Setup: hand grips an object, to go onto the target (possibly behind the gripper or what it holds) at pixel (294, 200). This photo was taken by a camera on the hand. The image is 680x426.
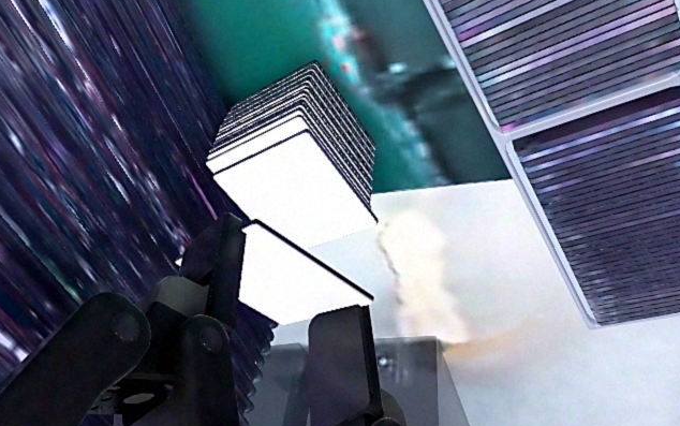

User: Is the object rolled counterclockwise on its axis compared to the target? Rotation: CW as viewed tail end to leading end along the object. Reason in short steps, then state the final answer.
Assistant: Across its leading end, its midline runs from (212, 238) to (326, 309)
Matched to the target, that would run from (221, 235) to (316, 310)
So it's rolled about 10° counterclockwise
Answer: Yes

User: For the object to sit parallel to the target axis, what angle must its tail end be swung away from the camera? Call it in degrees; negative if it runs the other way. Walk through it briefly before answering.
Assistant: Leading end at (272, 275)
10 mm back along its center line: (263, 305)
If it were straight, that would be at (264, 302)
The difference has a component of 4.2 px farther from the camera
At about 1.97 px/mm, that's 4.2 / 1.97 = 2.1 mm
Its tail end leans asin(2.1 / 10) = 12° that way, so its leading end points closer to the camera
Answer: -12

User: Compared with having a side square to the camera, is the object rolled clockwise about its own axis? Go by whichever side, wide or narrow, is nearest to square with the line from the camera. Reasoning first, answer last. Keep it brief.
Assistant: Across its leading end, its midline runs from (212, 238) to (326, 309)
Square to the camera, that would run from (200, 254) to (344, 297)
So it's rolled about 32° clockwise
Answer: Yes
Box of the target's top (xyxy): [210, 129, 380, 257]
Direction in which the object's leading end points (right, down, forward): [0.22, -0.71, 0.66]
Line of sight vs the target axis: 44°
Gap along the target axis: 35.5 mm
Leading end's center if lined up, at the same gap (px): (271, 275)
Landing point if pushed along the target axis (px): (295, 200)
